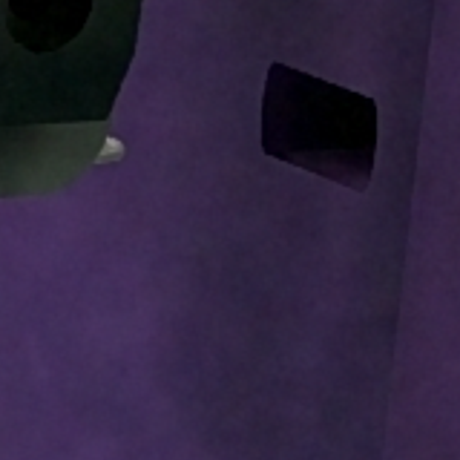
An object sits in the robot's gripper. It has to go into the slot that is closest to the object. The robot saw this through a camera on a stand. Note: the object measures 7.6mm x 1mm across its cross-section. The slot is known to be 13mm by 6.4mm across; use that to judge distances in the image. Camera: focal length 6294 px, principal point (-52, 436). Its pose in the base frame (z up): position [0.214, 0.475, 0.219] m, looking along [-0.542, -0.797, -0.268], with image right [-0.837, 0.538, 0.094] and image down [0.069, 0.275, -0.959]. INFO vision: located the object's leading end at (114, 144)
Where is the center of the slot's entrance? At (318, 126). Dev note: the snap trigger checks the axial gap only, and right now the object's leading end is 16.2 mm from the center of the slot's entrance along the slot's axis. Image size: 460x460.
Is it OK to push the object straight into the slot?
No. Turn the object 3° clockwise, as seen from its rear end. Then guide it straight in.

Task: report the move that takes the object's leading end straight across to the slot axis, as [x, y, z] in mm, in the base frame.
[0.0, 0.6, 0.7]

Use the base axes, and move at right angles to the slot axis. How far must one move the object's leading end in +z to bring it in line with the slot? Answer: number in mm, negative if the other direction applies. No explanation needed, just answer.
1

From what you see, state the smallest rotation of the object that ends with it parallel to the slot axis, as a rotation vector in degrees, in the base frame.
[0, 0, 0]

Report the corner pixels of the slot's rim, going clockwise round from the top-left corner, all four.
(267, 58), (380, 102), (370, 196), (257, 150)

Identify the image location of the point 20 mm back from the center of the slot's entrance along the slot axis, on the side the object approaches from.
(72, 139)

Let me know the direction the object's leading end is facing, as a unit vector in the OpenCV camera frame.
[0.84, -0.07, 0.54]

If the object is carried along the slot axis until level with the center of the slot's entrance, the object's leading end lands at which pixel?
(312, 134)

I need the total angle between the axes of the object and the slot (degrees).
0°
